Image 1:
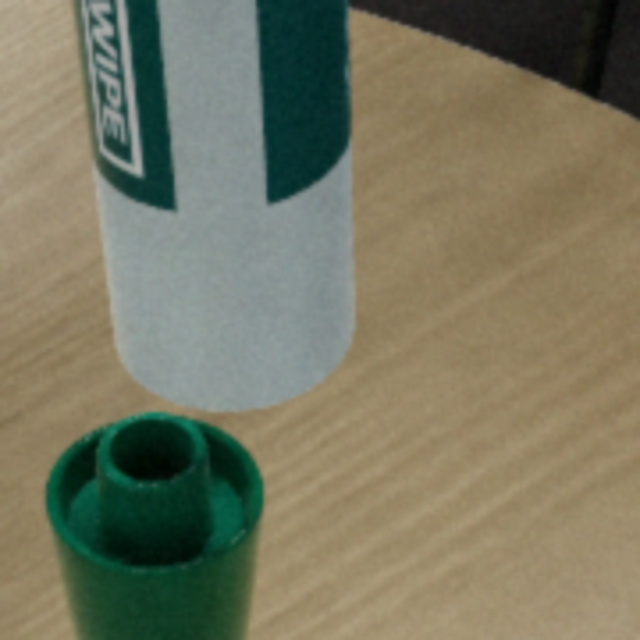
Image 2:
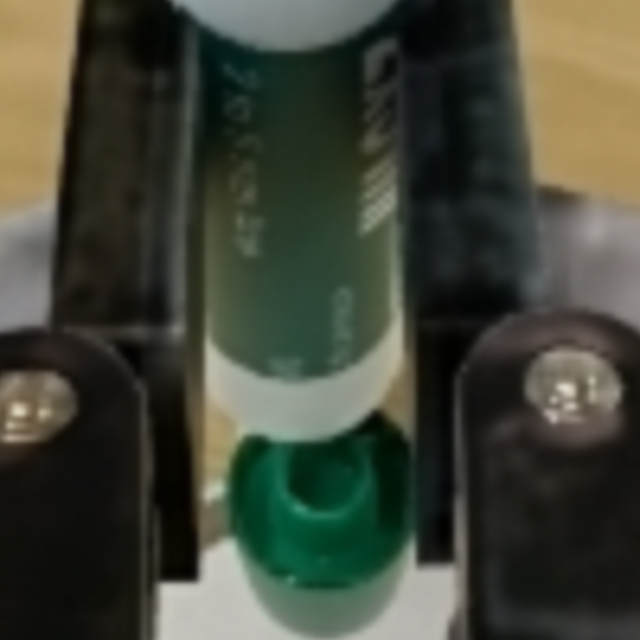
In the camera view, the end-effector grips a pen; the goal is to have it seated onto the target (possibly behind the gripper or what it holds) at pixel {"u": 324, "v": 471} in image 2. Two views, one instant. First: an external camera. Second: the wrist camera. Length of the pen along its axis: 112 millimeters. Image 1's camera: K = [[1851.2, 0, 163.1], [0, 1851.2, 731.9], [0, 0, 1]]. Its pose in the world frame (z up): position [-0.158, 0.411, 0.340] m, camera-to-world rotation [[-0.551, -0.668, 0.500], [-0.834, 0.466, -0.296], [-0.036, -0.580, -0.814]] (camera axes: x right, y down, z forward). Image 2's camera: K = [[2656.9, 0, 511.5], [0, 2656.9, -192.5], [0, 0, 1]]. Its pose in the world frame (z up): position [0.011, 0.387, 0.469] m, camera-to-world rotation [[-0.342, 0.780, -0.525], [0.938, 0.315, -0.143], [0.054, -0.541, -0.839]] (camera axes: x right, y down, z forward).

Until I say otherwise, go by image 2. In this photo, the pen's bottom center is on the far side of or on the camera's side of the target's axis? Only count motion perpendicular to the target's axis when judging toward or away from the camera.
Far side

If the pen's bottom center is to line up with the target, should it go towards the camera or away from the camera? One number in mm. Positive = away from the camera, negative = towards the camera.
-6.9

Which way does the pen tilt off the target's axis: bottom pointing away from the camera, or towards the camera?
Away

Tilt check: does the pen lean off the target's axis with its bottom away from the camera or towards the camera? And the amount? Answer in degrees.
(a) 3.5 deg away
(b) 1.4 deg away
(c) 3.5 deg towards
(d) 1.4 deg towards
a

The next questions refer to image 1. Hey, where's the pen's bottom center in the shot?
(234, 333)

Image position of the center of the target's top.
(151, 448)

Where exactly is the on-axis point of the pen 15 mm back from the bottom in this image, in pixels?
(222, 166)

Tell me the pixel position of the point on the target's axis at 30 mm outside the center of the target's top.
(134, 147)

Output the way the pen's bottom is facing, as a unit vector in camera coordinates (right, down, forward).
[0.09, 0.60, 0.79]

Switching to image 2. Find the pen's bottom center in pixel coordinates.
(299, 344)

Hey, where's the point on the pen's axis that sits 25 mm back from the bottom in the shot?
(296, 247)

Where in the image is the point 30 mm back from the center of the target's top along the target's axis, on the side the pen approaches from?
(322, 352)

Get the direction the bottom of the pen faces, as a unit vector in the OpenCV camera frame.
[-0.06, 0.49, 0.87]

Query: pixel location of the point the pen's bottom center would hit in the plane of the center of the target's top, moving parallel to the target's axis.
(300, 401)

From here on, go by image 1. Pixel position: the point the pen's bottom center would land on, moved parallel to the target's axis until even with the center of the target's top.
(235, 464)

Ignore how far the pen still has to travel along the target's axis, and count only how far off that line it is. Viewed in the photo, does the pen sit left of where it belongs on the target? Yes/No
No

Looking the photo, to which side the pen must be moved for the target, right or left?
Left
